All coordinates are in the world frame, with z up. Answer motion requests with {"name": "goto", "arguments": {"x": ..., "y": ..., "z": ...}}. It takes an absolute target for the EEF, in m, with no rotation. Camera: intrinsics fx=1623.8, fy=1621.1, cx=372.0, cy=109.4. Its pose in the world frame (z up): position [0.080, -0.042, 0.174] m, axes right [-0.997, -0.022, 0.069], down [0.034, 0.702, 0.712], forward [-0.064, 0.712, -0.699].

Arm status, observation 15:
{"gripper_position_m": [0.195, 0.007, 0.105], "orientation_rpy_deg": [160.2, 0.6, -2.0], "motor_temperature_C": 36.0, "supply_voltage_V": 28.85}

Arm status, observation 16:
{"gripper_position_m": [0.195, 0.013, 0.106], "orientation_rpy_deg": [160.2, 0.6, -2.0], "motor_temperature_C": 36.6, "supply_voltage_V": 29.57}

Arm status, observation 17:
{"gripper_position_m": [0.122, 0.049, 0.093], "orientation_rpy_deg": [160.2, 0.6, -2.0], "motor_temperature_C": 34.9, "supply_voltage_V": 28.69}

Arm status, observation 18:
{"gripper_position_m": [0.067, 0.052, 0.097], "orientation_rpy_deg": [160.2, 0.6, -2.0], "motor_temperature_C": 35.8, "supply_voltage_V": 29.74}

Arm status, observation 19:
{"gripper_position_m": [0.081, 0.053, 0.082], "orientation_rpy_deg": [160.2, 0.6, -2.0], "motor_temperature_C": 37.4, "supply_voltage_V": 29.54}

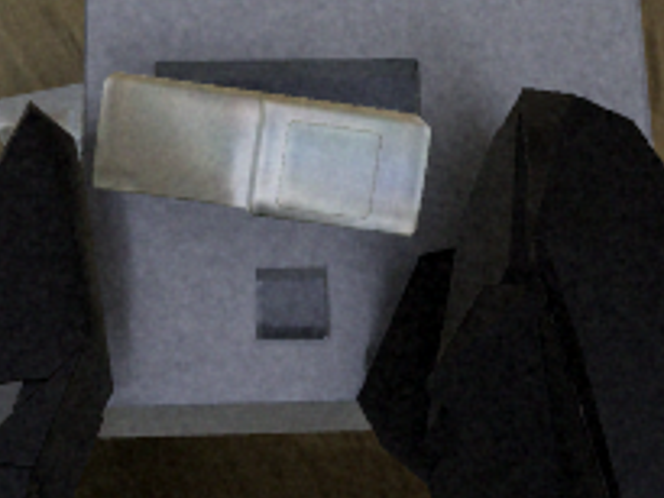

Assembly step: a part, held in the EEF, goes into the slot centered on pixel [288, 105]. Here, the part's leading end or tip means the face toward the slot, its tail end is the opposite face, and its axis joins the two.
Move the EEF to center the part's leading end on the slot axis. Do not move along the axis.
{"name": "goto", "arguments": {"x": 0.078, "y": 0.048, "z": 0.072}}

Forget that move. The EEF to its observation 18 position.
{"name": "goto", "arguments": {"x": 0.067, "y": 0.052, "z": 0.097}}
